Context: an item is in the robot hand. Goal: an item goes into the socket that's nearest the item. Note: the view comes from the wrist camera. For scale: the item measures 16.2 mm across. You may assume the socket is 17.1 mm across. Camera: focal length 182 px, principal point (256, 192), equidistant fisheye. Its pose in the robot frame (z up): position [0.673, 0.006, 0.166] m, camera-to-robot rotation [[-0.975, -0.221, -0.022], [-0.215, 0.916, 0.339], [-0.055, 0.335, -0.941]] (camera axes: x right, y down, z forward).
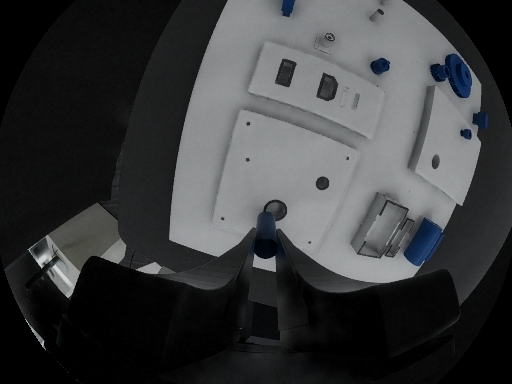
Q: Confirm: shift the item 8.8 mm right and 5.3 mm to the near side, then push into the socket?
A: Not yet. Tilt the item's back end 5.4 degrees to the far side, pivoting on its leading end. Then make that move, and slide it straight in.
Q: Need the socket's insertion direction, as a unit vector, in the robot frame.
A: [0.00, 0.00, -1.00]
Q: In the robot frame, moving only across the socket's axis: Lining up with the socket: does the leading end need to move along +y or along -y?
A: -y
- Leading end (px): (266, 219)
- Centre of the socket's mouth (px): (275, 211)
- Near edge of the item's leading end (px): (265, 211)
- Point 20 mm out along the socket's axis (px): (276, 221)
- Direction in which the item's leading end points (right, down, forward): [0.06, -0.24, 0.97]
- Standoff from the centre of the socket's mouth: 5.8 mm
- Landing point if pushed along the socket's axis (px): (266, 216)
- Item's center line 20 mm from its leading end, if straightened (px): (265, 231)
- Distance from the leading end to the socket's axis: 10.2 mm
